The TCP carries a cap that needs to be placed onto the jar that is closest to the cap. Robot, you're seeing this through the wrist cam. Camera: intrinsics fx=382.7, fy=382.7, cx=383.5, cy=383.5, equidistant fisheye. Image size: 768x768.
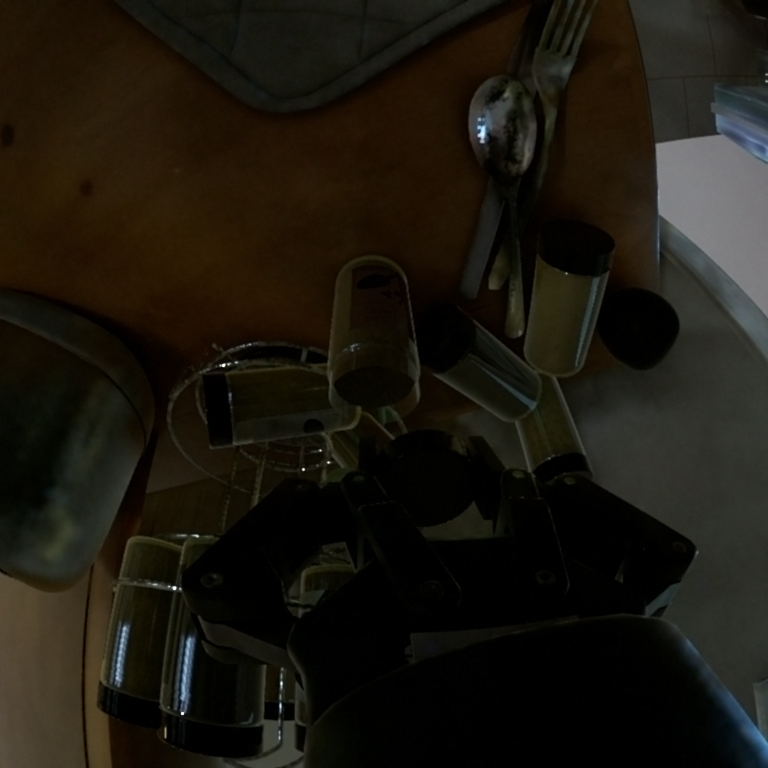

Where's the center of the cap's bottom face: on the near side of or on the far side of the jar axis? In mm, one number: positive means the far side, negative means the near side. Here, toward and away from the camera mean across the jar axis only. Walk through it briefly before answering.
Leading end at (423, 471), jar at (374, 382)
Gap along the axis ≈ 37.2 mm
Pushed straight on, it lands at (415, 404)
Its miss has a component of 25.1 px to the far side
Scale that way ≈ 1.36 px/mm
Offset = 25.1 / 1.36 = 18.5 mm
Answer: 18.5
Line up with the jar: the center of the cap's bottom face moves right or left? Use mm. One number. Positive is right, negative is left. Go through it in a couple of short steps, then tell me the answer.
Leading end at (423, 471), jar at (374, 382)
Gap along the axis ≈ 37.2 mm
Pushed straight on, it lands at (415, 404)
Its miss has a component of 39.9 px right
Scale that way ≈ 2.12 px/mm
Offset = 39.9 / 2.12 = 18.8 mm
Answer: -18.8
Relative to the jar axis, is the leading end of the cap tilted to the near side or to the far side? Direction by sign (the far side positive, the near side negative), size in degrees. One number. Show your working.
If it were straight, the cap would be seen about 62° from end-on
It's seen about 40° from end-on
Its tail end leans 62 - 40 = 22° to the near side, so its leading end points to the far side
Answer: 22
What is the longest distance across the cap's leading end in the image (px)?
101 px
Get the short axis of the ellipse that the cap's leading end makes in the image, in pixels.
77 px
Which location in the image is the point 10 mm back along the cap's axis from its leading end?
(426, 486)
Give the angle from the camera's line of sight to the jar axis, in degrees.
48°
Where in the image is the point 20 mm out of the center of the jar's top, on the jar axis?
(375, 418)
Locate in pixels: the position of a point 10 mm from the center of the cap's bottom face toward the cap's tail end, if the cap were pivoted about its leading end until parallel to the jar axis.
(425, 492)
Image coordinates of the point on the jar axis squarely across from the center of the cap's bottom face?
(376, 452)
